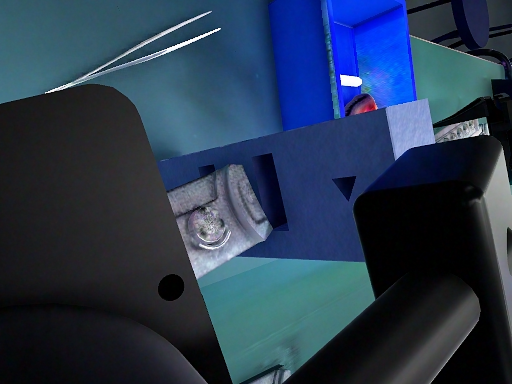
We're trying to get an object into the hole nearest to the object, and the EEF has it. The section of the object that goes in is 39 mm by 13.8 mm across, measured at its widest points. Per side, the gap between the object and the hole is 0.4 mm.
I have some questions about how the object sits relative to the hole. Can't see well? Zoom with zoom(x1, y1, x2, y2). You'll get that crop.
zoom(160, 100, 340, 280)
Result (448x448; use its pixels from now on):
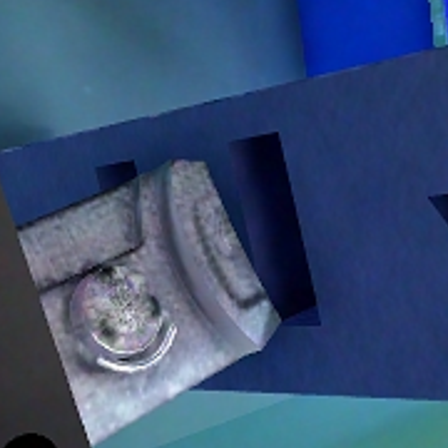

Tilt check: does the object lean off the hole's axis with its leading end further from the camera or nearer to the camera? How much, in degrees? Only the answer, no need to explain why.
Nearer, 5°

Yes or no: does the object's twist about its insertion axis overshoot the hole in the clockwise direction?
No

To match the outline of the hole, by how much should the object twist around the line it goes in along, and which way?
Clockwise, 13°.

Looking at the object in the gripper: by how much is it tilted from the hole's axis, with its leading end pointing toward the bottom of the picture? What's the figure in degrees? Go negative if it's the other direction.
-5

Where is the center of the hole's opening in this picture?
(273, 232)

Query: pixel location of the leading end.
(223, 250)

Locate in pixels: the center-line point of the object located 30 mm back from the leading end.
(102, 310)

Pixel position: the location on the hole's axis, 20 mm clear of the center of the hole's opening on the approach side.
(205, 257)

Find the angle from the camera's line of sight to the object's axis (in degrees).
52°

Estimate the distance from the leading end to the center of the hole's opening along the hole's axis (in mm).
14.7 mm

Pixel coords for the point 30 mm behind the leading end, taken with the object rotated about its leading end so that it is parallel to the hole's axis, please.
(105, 293)

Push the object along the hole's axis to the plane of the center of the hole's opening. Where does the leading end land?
(272, 232)
